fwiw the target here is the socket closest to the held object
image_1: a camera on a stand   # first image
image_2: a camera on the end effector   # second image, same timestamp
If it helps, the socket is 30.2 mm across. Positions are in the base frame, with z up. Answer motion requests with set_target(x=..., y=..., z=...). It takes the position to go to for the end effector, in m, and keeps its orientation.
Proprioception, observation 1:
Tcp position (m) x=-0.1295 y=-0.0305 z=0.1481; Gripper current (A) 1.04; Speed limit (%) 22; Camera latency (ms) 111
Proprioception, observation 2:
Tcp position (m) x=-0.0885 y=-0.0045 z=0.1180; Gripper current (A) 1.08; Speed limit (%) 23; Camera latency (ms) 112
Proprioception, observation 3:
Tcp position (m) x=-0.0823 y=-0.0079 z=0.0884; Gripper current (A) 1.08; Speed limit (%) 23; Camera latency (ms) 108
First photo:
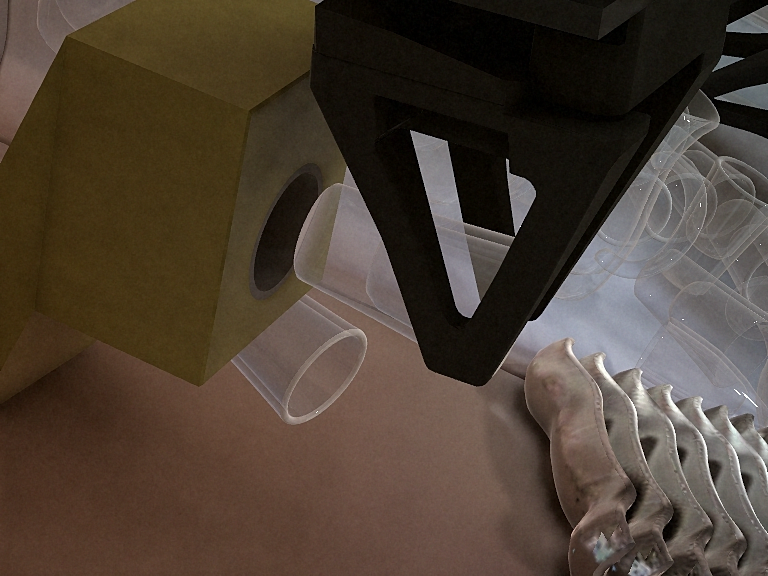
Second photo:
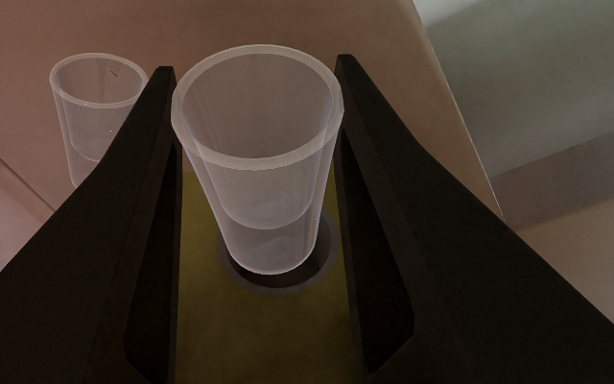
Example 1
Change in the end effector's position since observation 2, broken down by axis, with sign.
x=0.0062 y=-0.0034 z=-0.0296
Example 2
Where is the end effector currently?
x=-0.0823 y=-0.0079 z=0.0884
